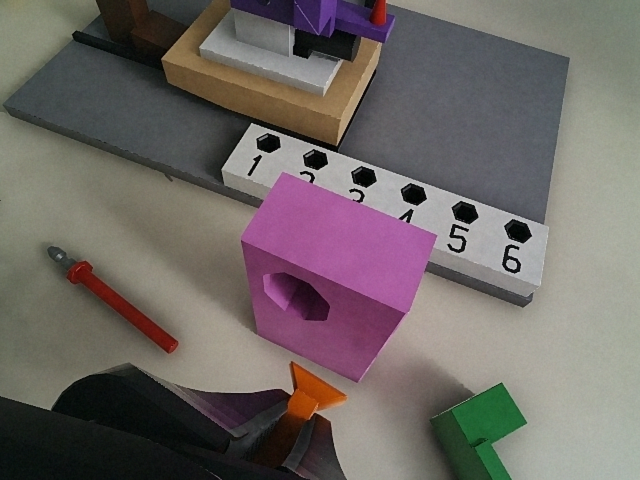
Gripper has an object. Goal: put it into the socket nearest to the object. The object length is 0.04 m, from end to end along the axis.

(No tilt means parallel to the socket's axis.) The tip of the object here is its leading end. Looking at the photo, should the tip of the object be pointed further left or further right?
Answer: It should be pointed further left.
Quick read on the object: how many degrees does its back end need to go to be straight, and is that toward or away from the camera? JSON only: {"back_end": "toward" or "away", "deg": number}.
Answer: {"back_end": "toward", "deg": 4.5}
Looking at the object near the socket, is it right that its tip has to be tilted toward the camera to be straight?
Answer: No
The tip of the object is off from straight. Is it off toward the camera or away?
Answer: toward
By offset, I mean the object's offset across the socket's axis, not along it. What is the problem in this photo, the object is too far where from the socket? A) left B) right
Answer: B
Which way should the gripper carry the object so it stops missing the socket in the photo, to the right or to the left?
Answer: It should carry it to the left.
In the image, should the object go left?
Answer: Yes
